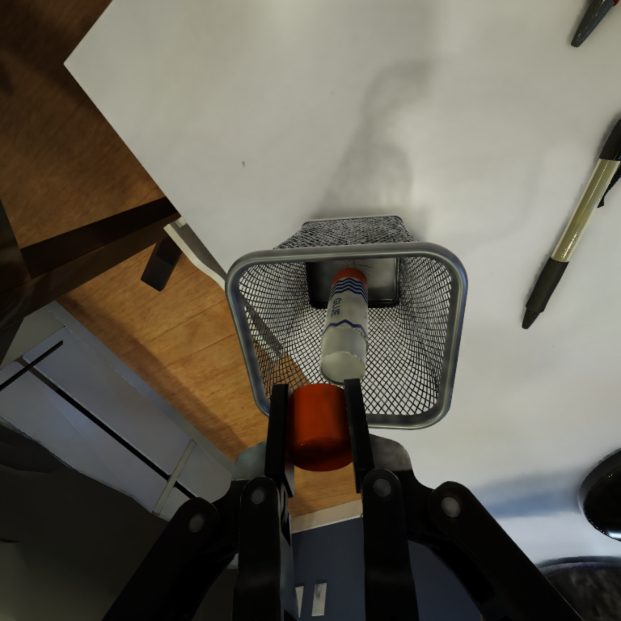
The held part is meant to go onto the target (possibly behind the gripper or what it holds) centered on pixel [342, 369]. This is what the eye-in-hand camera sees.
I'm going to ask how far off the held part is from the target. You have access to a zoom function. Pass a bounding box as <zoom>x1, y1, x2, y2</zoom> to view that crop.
<zoom>220, 310, 420, 510</zoom>
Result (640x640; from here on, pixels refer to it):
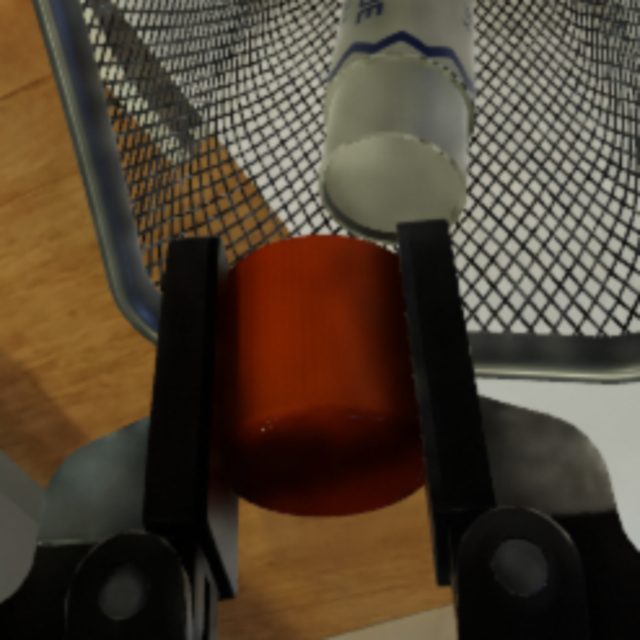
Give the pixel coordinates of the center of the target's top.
[391, 191]
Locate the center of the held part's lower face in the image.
[319, 294]
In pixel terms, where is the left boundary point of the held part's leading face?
[220, 293]
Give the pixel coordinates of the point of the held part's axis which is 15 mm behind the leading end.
[324, 396]
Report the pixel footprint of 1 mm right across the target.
6.4
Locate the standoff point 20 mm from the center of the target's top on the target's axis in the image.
[382, 286]
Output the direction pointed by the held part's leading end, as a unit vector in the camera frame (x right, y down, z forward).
[-0.02, -0.64, 0.77]
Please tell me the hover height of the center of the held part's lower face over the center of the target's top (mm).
24.5
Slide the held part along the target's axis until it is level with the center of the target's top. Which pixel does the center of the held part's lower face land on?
[339, 177]
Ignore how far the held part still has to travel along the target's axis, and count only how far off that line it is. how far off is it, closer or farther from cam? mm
closer, 1.3 mm
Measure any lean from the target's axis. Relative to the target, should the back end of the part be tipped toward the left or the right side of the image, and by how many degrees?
Toward the left side, 10 degrees
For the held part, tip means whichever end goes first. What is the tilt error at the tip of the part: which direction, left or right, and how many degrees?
Left, 10°
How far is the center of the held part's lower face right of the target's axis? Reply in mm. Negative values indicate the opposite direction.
-8.5
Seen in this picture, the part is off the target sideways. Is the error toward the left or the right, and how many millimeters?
Toward the left, 8.5 mm
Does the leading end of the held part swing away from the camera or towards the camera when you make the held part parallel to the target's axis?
Away
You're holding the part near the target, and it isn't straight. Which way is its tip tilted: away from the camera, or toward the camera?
toward
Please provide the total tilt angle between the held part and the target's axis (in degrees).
13
